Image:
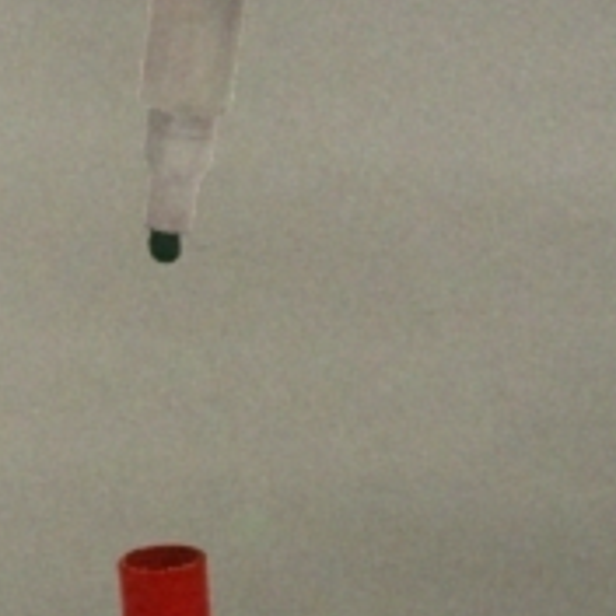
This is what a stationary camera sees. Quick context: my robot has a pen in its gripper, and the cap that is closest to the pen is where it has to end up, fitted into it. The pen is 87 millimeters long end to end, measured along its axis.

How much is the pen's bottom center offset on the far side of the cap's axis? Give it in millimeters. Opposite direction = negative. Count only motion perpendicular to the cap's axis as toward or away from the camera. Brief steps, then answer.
Bottom at (162, 263), cap at (161, 557)
Gap along the axis ≈ 30.0 mm
Pushed straight in, it lands at (187, 554)
Its miss has a component of 1.6 px farther from the camera
Scale that way ≈ 3.18 px/mm
Offset = 1.6 / 3.18 = 0.5 mm
=> +0.5

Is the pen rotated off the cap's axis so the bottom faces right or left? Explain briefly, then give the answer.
Bottom at (162, 263)
20 mm back along its center line: (189, 62)
If it were straight, that would be at (145, 65)
The difference has a component of 43.6 px right
At about 10.3 px/mm, that's 43.6 / 10.3 = 4.2 mm
Its top leans asin(4.2 / 20) = 12° that way, so its bottom points left
=> Left
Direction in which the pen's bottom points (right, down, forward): [-0.13, 0.98, 0.17]
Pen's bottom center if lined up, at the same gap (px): (136, 267)
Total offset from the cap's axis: 2.6 mm
